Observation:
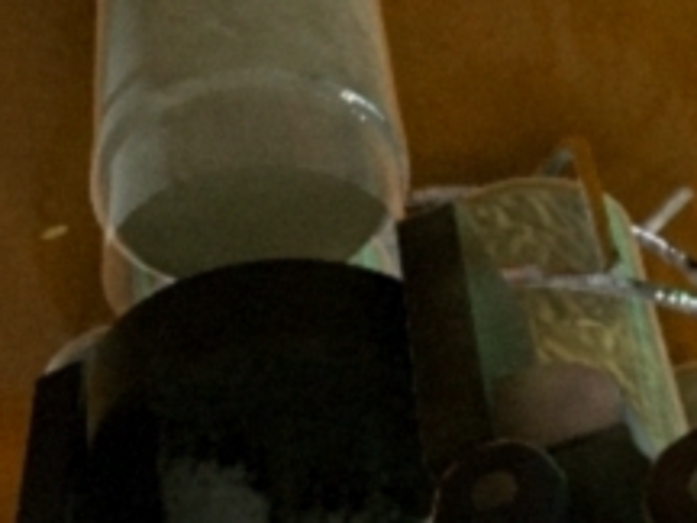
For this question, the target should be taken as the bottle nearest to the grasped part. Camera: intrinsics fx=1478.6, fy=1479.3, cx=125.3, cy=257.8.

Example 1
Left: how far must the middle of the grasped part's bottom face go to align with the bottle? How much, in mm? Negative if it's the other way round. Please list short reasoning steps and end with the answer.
Leading end at (275,380), bottle at (250,202)
Gap along the axis ≈ 32.3 mm
Pushed straight on, it lands at (260,187)
Its miss has a component of 11.4 px right
Scale that way ≈ 7.43 px/mm
Offset = 11.4 / 7.43 = 1.5 mm
Answer: 1.5

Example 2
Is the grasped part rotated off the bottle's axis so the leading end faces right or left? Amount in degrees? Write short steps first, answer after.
Leading end at (275,380)
10 mm back along its center line: (282,449)
If it were straight, that would be at (281,449)
The difference has a component of 1.1 px right
At about 8.7 px/mm, that's 1.1 / 8.7 = 0.1 mm
Its rear end leans asin(0.1 / 10) = 1° that way, so its leading end points left
Answer: 1° left

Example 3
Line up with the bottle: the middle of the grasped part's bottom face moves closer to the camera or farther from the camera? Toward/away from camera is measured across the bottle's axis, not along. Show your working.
Leading end at (275,380), bottle at (250,202)
Gap along the axis ≈ 32.3 mm
Pushed straight on, it lands at (260,187)
Its miss has a component of 14.2 px closer to the camera
Scale that way ≈ 5.13 px/mm
Offset = 14.2 / 5.13 = 2.8 mm
Answer: Farther

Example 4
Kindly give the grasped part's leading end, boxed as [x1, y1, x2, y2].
[89, 256, 465, 482]

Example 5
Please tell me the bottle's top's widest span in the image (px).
277

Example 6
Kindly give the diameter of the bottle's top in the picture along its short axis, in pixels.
190

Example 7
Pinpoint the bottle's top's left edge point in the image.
(112,213)

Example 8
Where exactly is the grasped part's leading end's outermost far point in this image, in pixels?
(282,482)

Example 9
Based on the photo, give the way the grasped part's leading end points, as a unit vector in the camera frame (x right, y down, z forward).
[-0.01, -0.75, 0.66]

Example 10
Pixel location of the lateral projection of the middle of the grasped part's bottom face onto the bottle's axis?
(264,394)
